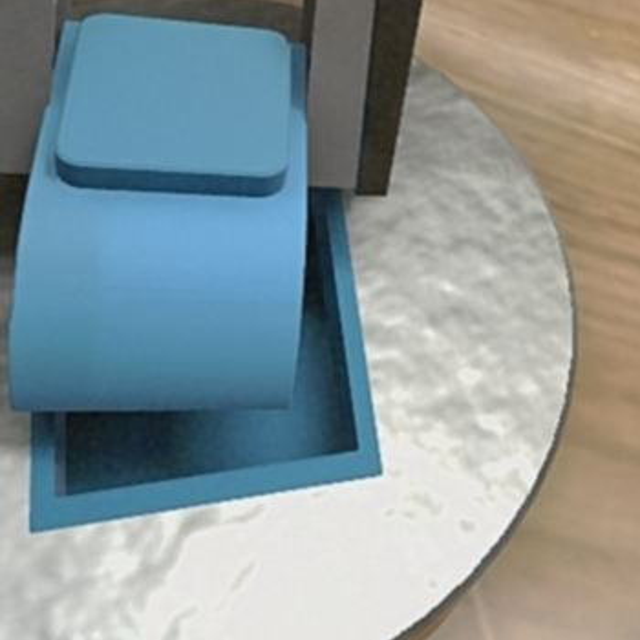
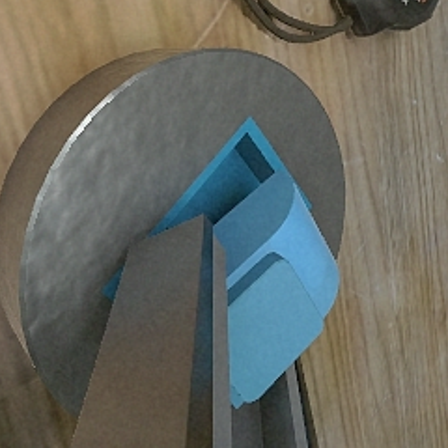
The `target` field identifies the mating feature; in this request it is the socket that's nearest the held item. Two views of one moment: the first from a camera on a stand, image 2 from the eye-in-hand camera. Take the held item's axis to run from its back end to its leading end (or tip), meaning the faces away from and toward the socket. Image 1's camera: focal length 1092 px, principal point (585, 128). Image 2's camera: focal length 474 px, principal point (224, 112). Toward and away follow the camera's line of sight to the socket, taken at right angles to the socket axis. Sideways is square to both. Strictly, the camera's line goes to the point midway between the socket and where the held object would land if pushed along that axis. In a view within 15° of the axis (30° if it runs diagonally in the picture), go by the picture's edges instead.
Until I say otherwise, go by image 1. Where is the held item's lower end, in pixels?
(171, 253)
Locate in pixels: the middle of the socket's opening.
(201, 287)
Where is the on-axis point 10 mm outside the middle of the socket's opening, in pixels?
(201, 253)
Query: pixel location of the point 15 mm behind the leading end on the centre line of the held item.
(174, 182)
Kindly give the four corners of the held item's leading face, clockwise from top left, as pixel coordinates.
(68, 118), (292, 134), (289, 410), (10, 412)
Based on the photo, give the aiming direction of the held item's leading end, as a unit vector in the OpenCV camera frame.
[-0.29, 0.68, 0.67]
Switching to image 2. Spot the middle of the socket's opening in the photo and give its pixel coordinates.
(223, 242)
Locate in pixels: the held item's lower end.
(241, 263)
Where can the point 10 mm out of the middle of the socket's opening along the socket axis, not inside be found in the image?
(245, 254)
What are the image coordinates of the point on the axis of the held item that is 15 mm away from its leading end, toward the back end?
(271, 290)
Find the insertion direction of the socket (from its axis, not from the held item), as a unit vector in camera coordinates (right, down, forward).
[-0.60, -0.10, 0.79]
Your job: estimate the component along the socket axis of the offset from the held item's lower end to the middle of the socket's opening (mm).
7.1
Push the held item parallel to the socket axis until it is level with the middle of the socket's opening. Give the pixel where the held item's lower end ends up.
(225, 255)
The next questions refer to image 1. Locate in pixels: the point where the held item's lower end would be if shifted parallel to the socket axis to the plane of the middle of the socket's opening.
(172, 277)
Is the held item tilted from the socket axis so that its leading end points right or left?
Left
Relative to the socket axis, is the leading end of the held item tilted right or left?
Left
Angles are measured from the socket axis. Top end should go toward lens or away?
toward
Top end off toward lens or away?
away
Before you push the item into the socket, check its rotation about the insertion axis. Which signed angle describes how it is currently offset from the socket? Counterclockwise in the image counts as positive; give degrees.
-7°
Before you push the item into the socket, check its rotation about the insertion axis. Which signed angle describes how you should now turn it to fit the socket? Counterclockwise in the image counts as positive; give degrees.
+7°
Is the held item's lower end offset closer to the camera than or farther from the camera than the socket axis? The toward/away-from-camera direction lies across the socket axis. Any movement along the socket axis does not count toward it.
Farther
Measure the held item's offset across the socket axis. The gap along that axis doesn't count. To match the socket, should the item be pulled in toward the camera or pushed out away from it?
Pulled in
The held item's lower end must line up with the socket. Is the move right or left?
Right
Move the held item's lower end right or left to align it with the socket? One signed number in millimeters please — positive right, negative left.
3.8
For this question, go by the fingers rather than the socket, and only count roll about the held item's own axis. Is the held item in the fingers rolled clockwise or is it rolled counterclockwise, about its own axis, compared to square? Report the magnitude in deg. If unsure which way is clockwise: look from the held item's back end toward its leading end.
1 degree clockwise
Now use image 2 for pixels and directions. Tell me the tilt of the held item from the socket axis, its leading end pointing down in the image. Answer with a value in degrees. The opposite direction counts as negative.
-7
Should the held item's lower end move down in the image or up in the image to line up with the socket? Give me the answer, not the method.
Up
